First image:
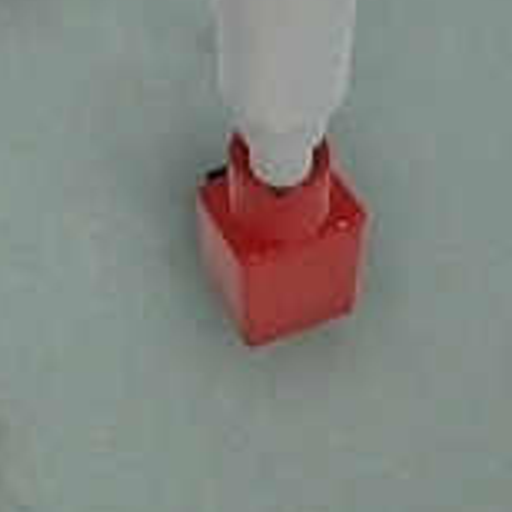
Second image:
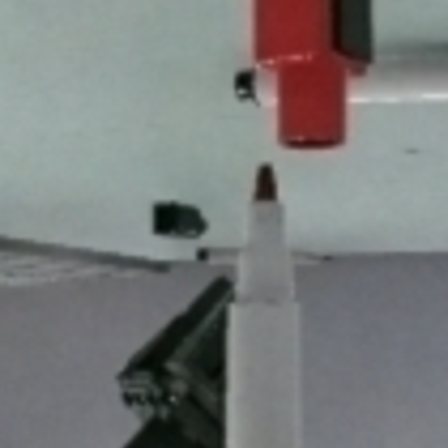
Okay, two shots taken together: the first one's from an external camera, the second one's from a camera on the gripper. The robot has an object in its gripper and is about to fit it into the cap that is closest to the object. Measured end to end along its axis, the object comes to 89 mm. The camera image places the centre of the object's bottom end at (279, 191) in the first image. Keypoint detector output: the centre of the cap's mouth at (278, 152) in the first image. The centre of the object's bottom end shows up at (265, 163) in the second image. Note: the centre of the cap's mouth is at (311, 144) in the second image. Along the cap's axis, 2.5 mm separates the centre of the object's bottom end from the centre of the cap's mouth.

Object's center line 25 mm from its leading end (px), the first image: (282, 31)
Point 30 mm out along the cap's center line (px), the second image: (313, 376)
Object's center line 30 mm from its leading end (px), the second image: (264, 396)
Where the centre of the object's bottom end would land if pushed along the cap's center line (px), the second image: (265, 144)
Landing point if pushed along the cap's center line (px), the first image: (279, 204)
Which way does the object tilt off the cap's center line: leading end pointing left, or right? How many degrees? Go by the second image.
Right, 1°
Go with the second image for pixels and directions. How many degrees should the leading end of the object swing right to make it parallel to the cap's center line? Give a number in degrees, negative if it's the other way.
-1
